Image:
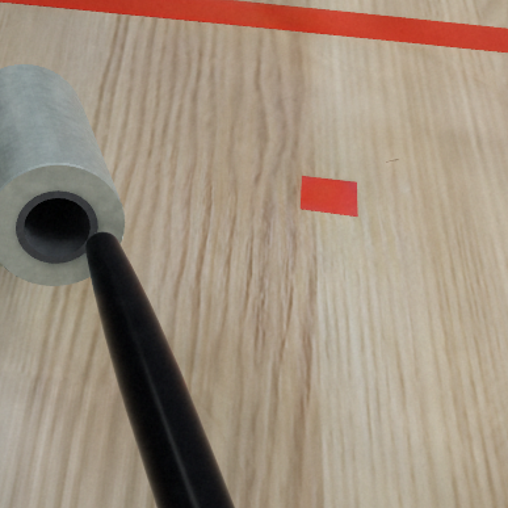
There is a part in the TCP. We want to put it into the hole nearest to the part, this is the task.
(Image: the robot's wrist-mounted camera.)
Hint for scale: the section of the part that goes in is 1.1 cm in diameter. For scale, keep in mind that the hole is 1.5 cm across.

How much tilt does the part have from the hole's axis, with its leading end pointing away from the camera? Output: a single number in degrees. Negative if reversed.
-1
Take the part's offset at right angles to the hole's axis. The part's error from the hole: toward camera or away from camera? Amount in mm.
Toward camera, 2 mm.
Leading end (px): (100, 241)
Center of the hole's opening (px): (57, 228)
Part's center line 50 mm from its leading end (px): (150, 383)
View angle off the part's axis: 32°
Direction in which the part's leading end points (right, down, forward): [-0.30, -0.64, 0.71]
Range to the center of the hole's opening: 23.2 cm
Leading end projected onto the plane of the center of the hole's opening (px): (89, 208)
